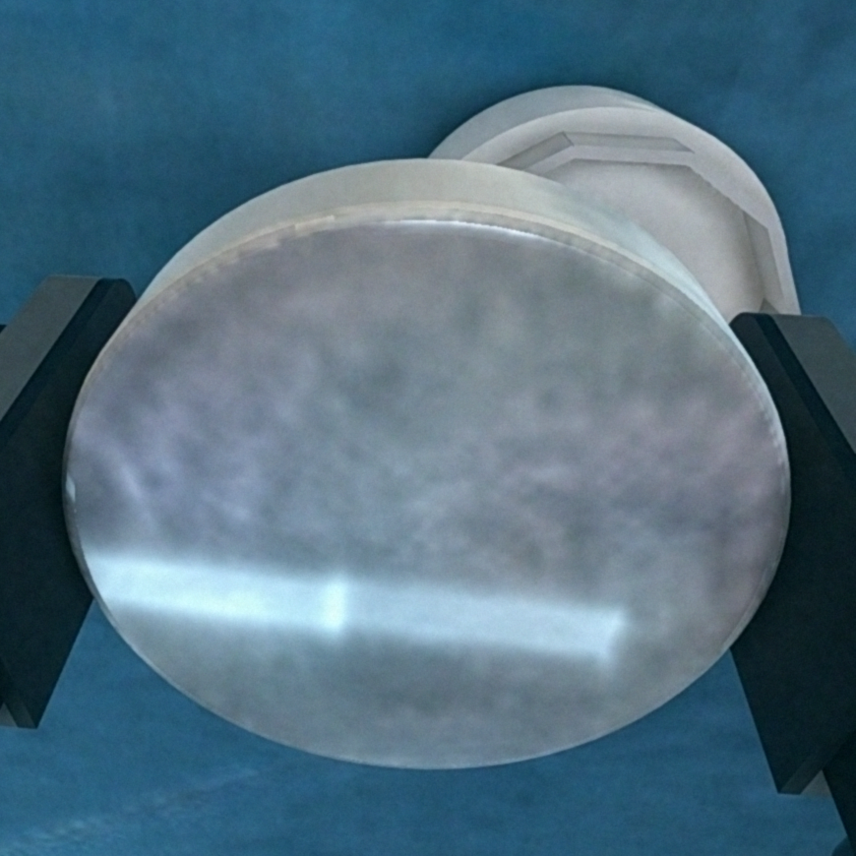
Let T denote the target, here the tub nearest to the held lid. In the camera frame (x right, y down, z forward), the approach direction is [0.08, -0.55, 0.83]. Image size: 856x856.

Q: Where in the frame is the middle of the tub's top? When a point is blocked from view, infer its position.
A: (586, 355)
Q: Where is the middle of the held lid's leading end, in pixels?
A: (413, 478)
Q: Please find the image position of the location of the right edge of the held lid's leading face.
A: (743, 416)
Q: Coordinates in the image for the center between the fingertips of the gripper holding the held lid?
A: (418, 388)
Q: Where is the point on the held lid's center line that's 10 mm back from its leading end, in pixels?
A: (410, 548)
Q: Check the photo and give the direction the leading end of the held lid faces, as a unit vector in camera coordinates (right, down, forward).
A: [0.08, -0.61, 0.79]
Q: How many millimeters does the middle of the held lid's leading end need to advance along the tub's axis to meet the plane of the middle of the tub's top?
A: 34.5 mm
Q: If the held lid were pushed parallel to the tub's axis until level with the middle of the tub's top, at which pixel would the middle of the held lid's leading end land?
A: (416, 337)
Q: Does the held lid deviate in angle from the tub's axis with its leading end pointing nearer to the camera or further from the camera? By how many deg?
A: 3° nearer
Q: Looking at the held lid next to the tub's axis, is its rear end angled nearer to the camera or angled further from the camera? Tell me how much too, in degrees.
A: 3° further
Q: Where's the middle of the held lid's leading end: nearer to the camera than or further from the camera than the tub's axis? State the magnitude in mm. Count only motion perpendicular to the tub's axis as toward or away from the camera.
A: 8.0 mm nearer
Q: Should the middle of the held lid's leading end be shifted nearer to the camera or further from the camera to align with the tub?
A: Further
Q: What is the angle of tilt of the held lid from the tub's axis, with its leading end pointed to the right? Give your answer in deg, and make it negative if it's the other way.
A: +1
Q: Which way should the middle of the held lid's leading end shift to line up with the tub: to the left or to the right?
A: Right
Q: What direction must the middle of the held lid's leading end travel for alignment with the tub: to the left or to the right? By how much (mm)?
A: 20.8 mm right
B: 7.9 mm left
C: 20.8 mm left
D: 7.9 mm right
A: A
